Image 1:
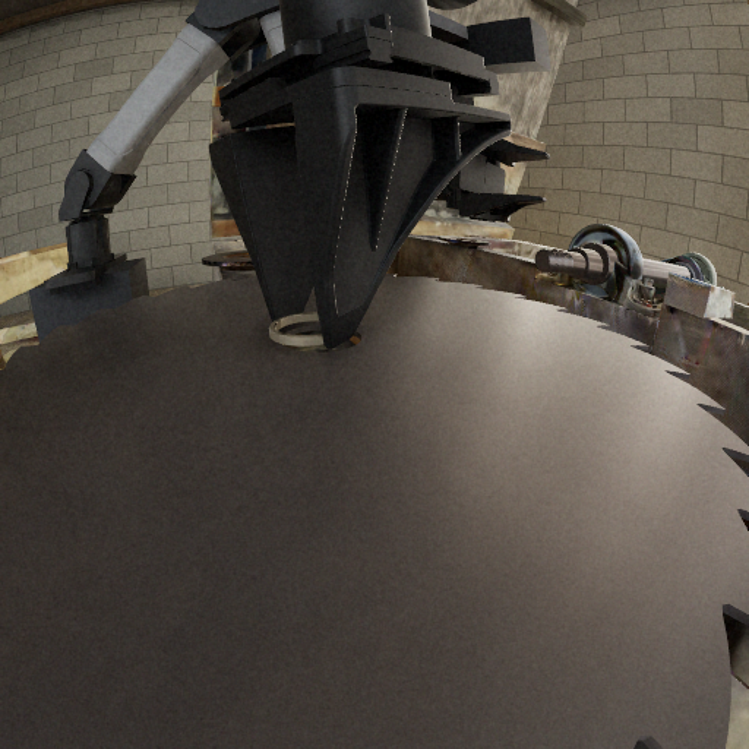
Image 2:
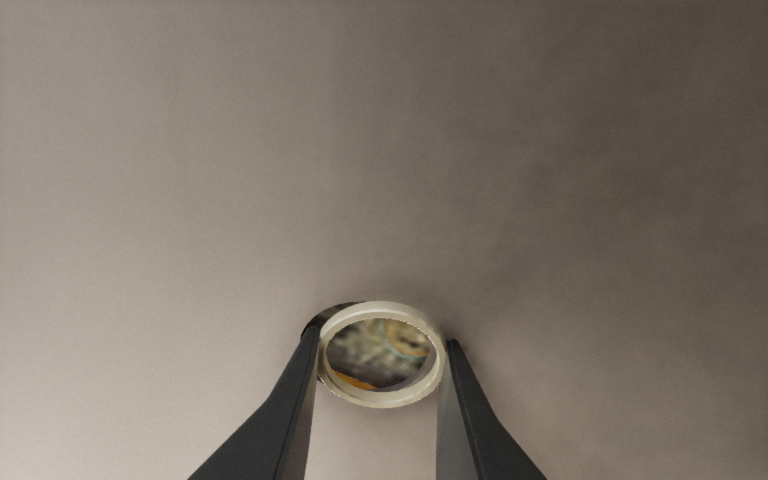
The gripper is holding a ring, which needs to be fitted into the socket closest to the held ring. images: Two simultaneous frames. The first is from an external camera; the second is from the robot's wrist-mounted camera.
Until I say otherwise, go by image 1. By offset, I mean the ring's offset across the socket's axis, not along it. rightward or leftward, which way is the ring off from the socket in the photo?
leftward
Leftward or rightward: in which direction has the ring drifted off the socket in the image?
Leftward
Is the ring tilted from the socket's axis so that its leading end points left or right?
right
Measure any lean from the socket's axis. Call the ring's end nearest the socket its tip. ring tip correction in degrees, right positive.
-2
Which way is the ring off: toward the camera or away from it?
Away from the camera, 2 mm.
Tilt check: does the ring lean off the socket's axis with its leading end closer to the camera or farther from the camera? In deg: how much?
1° farther
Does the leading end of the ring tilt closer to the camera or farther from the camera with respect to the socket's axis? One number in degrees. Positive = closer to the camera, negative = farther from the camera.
-1
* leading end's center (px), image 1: (310, 331)
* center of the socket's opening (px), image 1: (320, 337)
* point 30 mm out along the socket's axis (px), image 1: (319, 256)
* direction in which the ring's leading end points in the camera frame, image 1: [-0.01, 0.90, 0.43]
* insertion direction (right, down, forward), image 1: [-0.03, 0.91, 0.42]
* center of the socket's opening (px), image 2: (364, 351)
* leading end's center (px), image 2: (381, 352)
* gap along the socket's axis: 0.002 m
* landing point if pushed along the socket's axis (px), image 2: (381, 346)
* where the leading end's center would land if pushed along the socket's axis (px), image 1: (310, 336)
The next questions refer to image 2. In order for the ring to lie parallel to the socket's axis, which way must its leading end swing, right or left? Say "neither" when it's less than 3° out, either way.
neither
